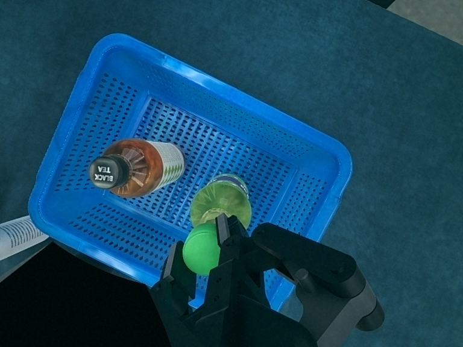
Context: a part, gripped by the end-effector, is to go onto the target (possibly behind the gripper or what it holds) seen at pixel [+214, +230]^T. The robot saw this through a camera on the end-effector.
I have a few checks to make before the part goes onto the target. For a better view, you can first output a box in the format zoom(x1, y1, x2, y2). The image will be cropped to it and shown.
zoom(170, 180, 270, 280)
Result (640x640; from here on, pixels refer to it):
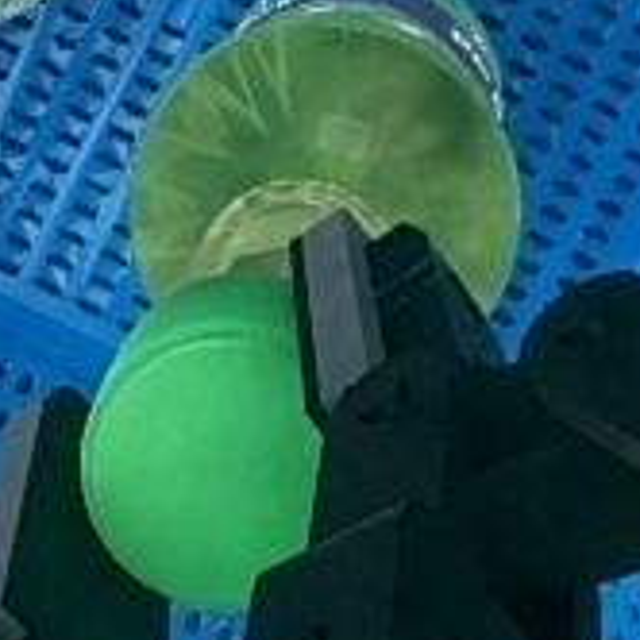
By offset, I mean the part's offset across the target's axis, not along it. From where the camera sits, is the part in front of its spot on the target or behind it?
in front
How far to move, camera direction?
3 mm away from the camera.
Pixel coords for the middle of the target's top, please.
(284, 325)
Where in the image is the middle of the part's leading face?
(248, 408)
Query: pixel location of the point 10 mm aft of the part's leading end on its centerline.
(236, 442)
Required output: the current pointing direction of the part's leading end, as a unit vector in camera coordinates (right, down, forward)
[0.04, -0.07, 1.00]
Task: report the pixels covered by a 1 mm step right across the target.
7.6
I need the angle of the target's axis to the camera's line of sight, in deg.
19
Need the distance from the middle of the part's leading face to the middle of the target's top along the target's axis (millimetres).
38
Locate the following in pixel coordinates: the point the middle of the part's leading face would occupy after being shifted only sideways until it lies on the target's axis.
(247, 433)
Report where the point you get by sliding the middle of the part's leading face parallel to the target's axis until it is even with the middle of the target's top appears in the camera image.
(285, 304)
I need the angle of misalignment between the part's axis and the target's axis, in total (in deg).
1
